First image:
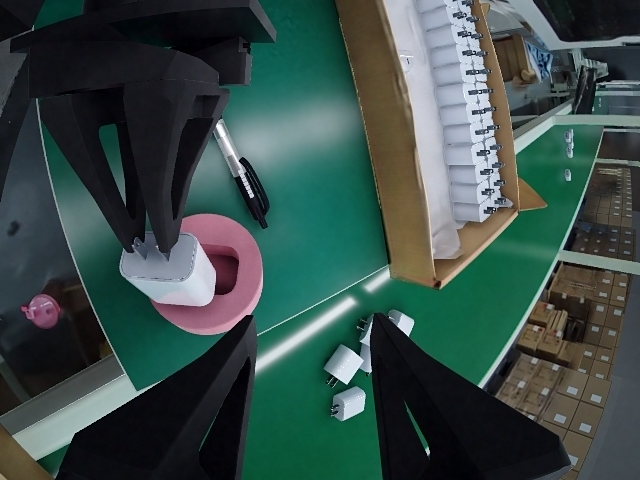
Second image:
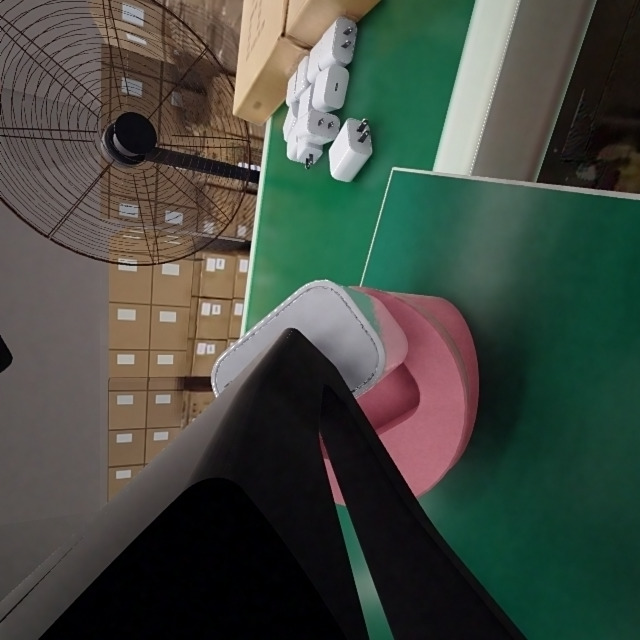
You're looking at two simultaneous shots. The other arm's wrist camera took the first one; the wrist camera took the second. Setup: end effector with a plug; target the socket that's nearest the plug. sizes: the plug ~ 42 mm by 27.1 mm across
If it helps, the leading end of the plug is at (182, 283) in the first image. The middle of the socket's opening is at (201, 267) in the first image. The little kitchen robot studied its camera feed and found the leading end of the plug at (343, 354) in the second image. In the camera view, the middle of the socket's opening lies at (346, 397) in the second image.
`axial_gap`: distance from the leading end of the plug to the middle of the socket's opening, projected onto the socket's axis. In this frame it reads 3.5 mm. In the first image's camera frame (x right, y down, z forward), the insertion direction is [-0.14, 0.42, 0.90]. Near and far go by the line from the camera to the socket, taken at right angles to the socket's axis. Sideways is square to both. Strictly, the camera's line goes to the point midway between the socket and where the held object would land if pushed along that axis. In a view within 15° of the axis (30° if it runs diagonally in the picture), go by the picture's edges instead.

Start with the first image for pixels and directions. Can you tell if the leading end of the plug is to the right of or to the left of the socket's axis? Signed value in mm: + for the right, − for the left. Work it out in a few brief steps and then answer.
Leading end at (182, 283), socket at (201, 267)
Gap along the axis ≈ 3.5 mm
Pushed straight in, it lands at (184, 285)
Its miss has a component of 14.2 px to the left
Scale that way ≈ 1.53 px/mm
Offset = 14.2 / 1.53 = 9.3 mm
Answer: -9.3

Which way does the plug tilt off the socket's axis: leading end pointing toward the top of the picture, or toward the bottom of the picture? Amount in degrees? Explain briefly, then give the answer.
Leading end at (182, 283)
50 mm back along its center line: (151, 248)
If it were straight, that would be at (157, 251)
The difference has a component of 2.2 px toward the top of the picture
At about 2.0 px/mm, that's 2.2 / 2.0 = 1.1 mm
Its rear end leans asin(1.1 / 50) = 1° that way, so its leading end points toward the bottom of the picture
Answer: down, 1 deg

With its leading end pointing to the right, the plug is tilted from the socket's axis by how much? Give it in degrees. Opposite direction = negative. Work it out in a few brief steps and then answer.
Leading end at (182, 283)
50 mm back along its center line: (151, 248)
If it were straight, that would be at (157, 251)
The difference has a component of 6.8 px to the left
At about 1.91 px/mm, that's 6.8 / 1.91 = 3.6 mm
Its rear end leans asin(3.6 / 50) = 4° that way, so its leading end points to the right
Answer: 4

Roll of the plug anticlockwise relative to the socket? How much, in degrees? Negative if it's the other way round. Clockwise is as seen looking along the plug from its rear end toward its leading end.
2

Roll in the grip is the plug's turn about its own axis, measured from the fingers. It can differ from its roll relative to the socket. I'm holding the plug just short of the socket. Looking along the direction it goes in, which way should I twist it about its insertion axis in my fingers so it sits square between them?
Clockwise

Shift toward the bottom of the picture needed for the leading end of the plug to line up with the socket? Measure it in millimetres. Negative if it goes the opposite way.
-12.5

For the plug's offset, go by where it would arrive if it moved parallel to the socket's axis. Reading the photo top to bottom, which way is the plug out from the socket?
Toward the bottom

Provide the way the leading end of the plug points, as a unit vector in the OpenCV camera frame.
[-0.07, 0.44, 0.89]

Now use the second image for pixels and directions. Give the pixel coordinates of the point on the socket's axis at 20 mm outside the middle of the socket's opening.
(323, 411)

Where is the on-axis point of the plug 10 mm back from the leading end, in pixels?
(334, 356)

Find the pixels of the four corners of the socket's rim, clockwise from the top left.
(276, 390), (375, 320), (432, 405), (320, 468)

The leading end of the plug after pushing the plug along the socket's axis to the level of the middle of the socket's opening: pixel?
(346, 353)
